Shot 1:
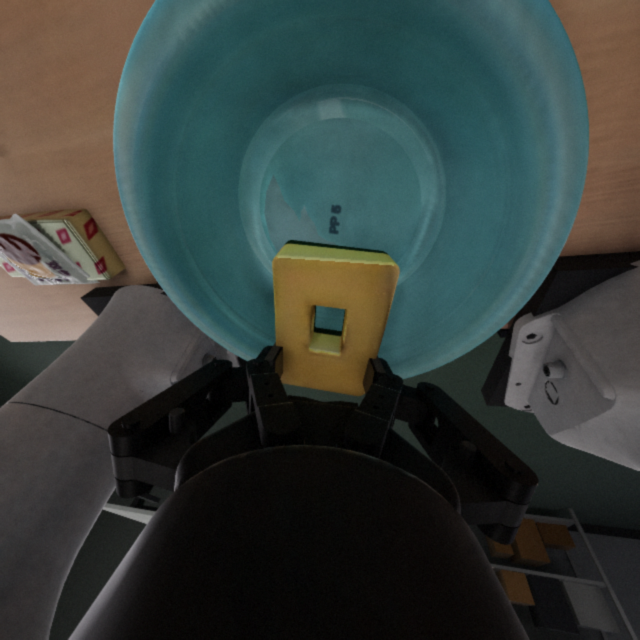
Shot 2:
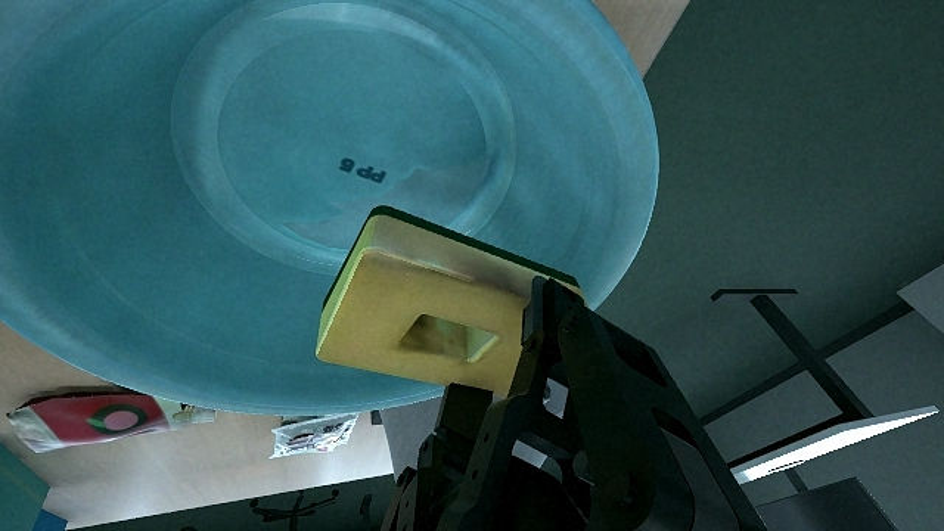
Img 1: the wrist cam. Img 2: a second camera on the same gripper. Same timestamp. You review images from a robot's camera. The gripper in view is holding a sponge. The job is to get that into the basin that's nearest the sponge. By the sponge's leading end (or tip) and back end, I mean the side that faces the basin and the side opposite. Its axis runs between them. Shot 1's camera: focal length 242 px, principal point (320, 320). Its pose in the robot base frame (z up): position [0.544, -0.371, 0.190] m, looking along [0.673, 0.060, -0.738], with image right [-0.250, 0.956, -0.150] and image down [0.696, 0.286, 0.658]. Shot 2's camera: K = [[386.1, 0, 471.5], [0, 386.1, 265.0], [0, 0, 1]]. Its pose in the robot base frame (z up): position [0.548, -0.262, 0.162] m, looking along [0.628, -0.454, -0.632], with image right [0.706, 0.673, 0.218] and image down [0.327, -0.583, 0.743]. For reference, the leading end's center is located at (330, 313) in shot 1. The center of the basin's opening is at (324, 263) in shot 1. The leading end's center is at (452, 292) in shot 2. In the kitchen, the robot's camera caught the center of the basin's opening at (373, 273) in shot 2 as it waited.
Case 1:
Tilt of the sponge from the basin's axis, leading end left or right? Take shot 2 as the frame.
Right
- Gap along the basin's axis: 9 mm
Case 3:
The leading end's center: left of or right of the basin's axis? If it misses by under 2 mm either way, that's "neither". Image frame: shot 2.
Right
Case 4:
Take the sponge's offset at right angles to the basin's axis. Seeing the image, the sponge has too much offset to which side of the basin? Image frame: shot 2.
The right
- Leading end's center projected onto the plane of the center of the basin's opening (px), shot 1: (331, 306)
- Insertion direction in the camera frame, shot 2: [-0.22, -0.74, 0.63]
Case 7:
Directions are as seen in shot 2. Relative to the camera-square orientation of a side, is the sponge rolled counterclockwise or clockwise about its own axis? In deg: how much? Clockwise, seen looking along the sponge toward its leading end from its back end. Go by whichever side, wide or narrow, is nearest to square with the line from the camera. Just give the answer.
Clockwise, 32°
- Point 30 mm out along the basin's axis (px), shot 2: (377, 332)
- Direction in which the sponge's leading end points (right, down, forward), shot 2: [-0.10, -0.69, 0.71]
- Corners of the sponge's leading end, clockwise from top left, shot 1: (284, 238), (392, 250), (364, 369), (286, 358)
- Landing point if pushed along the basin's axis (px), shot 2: (449, 277)
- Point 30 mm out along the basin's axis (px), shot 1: (317, 290)
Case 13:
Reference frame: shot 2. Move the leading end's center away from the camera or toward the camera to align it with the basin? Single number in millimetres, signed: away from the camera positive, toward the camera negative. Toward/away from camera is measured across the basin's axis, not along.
-11
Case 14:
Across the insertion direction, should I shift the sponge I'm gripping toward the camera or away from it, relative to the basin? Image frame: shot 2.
I should shift it toward the camera.
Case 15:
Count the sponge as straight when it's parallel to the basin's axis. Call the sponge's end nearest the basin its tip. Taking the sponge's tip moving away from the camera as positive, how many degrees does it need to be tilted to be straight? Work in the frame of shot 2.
-5°
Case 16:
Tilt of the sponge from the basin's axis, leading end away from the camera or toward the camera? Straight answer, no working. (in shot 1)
Away
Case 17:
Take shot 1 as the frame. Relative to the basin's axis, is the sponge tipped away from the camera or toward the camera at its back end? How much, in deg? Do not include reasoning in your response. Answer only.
Toward, 8°
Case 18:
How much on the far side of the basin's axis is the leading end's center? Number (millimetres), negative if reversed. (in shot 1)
33
